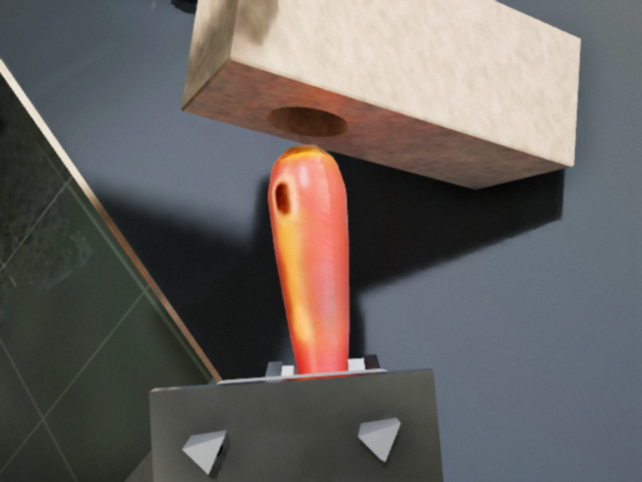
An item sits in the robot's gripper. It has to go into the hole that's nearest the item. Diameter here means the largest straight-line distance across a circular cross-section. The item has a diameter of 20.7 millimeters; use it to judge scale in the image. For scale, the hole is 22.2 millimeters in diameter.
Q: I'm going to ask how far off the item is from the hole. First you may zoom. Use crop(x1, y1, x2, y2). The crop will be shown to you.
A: crop(110, 60, 500, 450)
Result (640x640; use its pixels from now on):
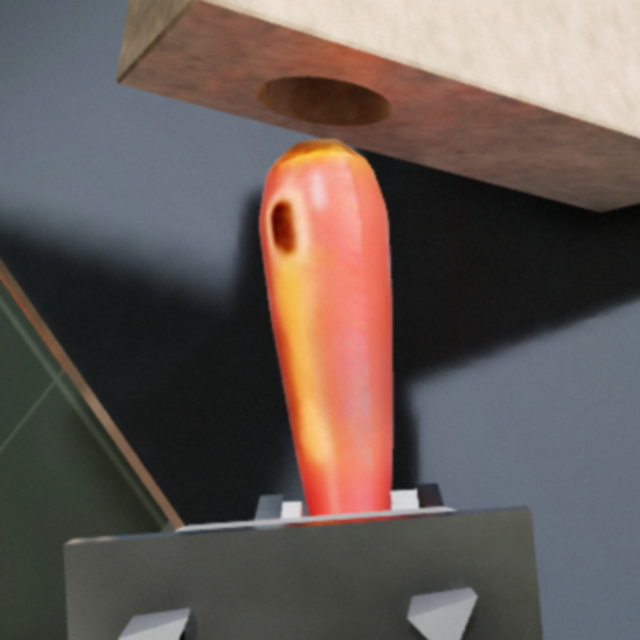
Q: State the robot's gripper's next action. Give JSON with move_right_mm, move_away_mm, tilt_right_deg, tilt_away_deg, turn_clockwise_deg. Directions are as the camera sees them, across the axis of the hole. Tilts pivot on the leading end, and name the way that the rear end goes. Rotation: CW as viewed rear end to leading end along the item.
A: {"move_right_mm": 0.5, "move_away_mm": -0.7, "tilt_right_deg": -12, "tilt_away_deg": -7, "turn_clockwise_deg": 0}
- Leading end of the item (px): (316, 143)
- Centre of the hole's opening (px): (324, 102)
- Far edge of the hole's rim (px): (321, 124)
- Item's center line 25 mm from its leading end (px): (330, 297)
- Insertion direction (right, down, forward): [0.11, -0.98, 0.16]
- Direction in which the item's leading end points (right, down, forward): [-0.09, -1.00, 0.03]
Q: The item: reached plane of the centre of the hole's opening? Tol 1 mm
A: No
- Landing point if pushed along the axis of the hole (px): (321, 103)
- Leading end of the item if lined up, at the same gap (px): (319, 142)
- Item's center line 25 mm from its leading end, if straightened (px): (297, 295)
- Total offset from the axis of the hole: 0.8 mm
